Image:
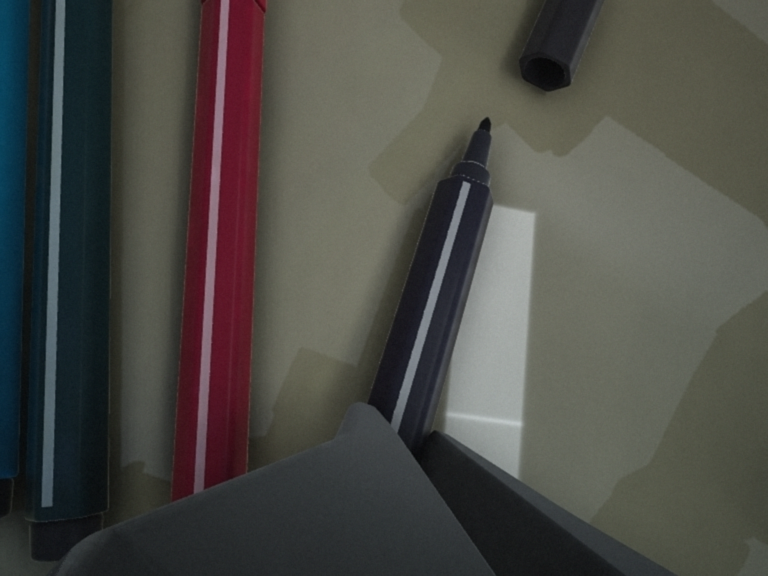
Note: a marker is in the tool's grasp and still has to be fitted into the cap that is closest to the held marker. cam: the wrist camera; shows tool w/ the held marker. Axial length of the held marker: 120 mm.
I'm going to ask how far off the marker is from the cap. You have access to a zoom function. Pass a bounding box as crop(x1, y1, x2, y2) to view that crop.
crop(350, 0, 650, 300)
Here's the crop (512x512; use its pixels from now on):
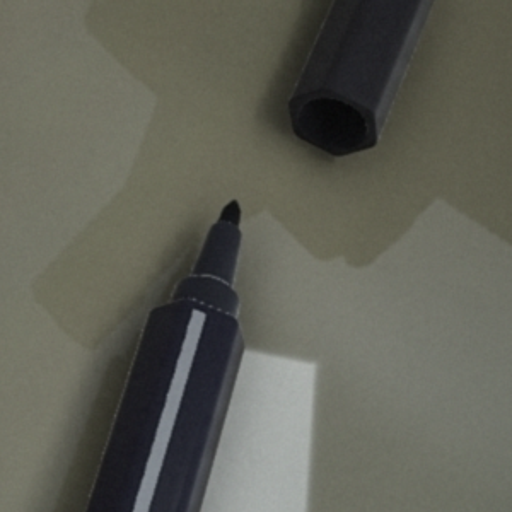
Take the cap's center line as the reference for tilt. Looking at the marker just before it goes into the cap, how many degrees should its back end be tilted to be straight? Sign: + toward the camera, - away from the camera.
-5°
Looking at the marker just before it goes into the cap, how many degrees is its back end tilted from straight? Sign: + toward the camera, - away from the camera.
+5°
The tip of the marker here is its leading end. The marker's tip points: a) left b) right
a
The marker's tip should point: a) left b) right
b
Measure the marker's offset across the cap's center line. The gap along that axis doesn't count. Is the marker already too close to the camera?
Yes
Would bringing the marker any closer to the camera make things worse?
Yes
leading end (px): (235, 200)
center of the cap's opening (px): (332, 124)
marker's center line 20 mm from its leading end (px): (192, 346)
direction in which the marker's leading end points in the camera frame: [0.29, -0.88, 0.38]
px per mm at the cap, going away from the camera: 5.8
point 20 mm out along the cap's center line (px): (274, 261)
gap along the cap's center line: 15 mm
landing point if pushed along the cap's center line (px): (281, 95)
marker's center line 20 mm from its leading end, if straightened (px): (169, 347)
